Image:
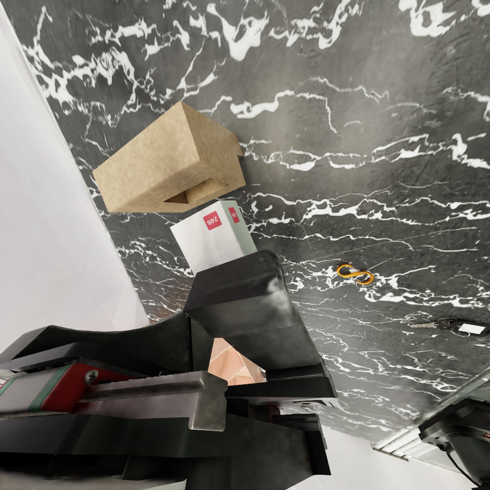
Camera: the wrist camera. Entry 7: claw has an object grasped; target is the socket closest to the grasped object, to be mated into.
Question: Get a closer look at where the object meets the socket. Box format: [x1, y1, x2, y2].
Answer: [80, 110, 260, 290]
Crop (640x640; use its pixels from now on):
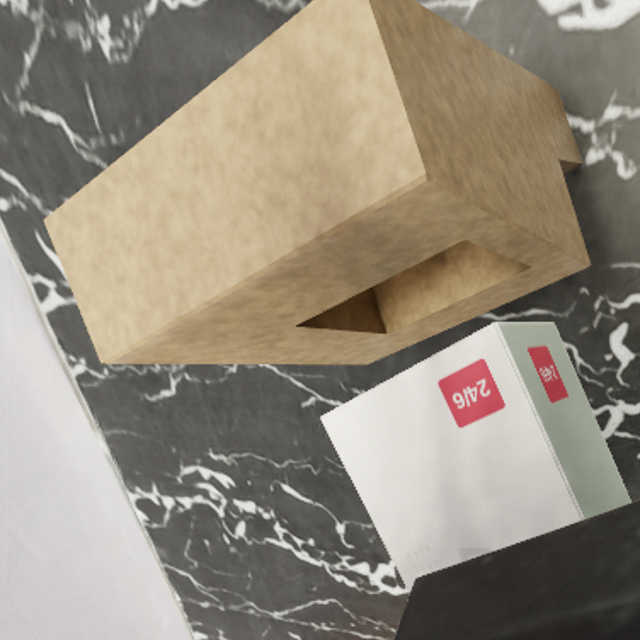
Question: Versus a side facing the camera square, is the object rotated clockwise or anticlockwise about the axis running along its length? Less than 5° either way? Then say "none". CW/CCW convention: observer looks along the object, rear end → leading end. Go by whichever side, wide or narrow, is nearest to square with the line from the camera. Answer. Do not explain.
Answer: Anticlockwise
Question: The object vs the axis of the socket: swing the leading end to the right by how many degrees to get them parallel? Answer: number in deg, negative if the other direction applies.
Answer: 7
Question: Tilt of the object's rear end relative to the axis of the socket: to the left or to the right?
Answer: Right
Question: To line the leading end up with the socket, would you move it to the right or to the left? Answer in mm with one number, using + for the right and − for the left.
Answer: 0.3
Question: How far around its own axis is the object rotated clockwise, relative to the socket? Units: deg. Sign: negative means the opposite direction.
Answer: 0
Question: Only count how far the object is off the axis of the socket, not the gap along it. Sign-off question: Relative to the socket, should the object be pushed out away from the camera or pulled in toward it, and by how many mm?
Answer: Out away from the camera, 10.8 mm
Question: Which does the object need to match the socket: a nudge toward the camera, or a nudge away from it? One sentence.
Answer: It needs a nudge away from the camera.
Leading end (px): (441, 366)
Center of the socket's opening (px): (418, 295)
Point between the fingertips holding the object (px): (563, 617)
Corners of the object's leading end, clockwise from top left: (317, 417), (495, 320), (554, 320), (404, 398)
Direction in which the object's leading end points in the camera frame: [-0.40, -0.90, -0.14]
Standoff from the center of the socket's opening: 21.4 mm
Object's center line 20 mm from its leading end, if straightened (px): (467, 443)
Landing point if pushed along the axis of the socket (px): (413, 282)
